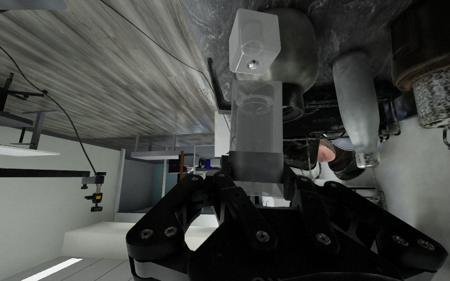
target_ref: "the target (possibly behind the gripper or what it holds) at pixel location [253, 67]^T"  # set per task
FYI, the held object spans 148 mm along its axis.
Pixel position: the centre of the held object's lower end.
(254, 91)
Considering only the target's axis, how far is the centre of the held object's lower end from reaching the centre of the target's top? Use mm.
33.9 mm
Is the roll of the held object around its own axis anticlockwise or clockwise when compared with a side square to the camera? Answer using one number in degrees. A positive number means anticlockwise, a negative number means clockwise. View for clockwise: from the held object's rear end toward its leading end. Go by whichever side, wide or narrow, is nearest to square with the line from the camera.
-6
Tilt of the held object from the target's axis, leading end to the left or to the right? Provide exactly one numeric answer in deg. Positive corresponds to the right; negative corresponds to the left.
4
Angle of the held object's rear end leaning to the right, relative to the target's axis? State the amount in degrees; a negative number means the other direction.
-4
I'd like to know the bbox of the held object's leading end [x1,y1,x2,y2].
[232, 79, 283, 101]
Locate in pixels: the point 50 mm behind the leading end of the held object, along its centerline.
(253, 137)
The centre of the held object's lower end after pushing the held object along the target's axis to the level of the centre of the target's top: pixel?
(253, 64)
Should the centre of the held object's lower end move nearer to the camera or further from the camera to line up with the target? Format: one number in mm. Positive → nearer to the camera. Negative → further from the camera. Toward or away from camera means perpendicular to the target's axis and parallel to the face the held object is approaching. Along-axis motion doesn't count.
-5.4
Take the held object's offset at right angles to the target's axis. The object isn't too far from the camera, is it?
No, it isn't.
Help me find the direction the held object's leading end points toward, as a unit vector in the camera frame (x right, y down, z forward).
[0.05, -0.98, 0.19]
